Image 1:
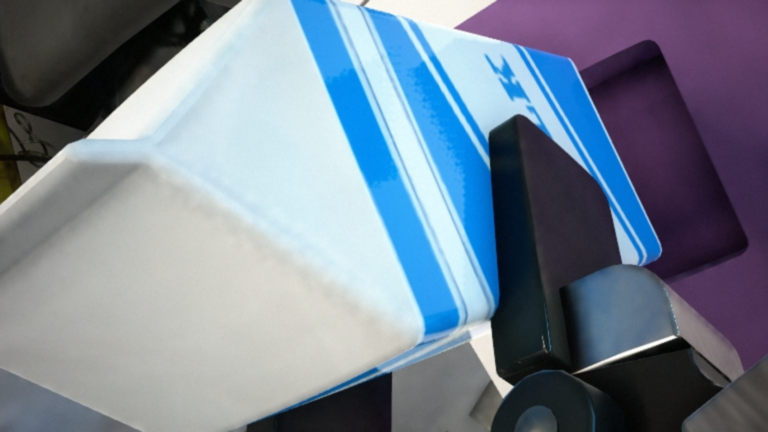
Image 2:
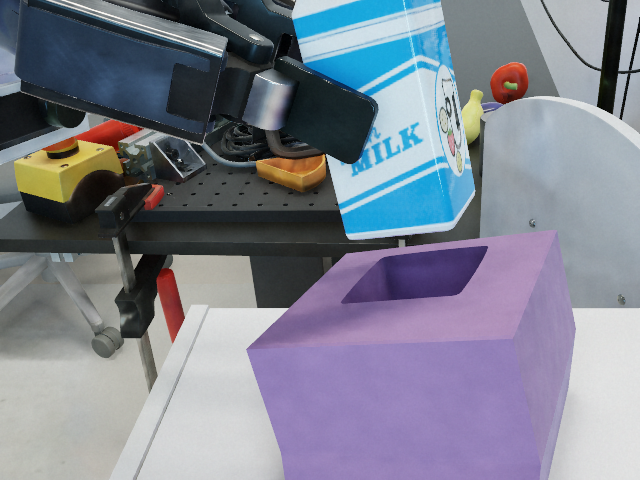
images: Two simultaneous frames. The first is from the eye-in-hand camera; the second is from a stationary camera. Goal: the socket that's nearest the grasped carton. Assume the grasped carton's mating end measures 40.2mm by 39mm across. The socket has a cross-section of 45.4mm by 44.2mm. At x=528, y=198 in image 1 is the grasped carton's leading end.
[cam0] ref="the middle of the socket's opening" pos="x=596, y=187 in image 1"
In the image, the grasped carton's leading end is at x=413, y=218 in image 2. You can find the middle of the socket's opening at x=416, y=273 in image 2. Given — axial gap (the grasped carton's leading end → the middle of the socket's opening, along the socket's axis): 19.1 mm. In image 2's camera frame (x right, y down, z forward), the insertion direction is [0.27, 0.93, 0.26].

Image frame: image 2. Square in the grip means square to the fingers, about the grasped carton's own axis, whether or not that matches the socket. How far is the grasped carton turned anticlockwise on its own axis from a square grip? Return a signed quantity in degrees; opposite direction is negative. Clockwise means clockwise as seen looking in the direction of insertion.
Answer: -1
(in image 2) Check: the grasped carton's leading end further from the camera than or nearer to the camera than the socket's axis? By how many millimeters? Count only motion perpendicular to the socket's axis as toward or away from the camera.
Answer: Further, 4.6 mm
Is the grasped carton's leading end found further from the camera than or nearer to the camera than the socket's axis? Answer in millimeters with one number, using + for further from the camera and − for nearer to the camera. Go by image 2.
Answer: 4.6
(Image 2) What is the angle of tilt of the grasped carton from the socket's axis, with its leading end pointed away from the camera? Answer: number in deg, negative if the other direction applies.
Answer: 1
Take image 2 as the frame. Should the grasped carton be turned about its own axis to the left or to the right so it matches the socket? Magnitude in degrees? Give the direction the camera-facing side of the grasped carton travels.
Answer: Left, 2 degrees
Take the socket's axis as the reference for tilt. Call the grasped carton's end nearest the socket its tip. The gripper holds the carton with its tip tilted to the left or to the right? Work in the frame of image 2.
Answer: The tip is tilted to the left.
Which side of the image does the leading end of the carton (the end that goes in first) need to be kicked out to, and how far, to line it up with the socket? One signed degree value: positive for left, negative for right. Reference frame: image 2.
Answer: -2°
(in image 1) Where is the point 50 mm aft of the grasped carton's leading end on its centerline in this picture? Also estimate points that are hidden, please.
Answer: x=370, y=215
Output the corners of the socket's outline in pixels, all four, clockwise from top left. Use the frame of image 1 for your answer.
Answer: x=466, y=132, x=652, y=31, x=754, y=254, x=547, y=327
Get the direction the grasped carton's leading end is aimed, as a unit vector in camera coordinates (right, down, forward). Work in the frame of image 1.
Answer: [0.57, -0.06, 0.82]
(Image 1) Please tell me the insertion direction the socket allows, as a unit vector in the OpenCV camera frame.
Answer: [0.57, -0.10, 0.82]
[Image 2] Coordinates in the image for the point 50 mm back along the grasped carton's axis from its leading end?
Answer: x=383, y=79
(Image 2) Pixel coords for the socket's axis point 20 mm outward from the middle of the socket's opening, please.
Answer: x=403, y=221
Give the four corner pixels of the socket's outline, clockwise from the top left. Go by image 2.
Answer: x=381, y=256, x=492, y=244, x=461, y=295, x=336, y=304
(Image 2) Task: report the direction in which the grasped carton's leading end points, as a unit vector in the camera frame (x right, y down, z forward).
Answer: [0.24, 0.93, 0.29]
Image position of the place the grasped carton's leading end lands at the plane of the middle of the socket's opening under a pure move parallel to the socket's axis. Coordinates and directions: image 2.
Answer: x=426, y=266
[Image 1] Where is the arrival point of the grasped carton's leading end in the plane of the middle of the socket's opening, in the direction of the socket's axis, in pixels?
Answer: x=568, y=190
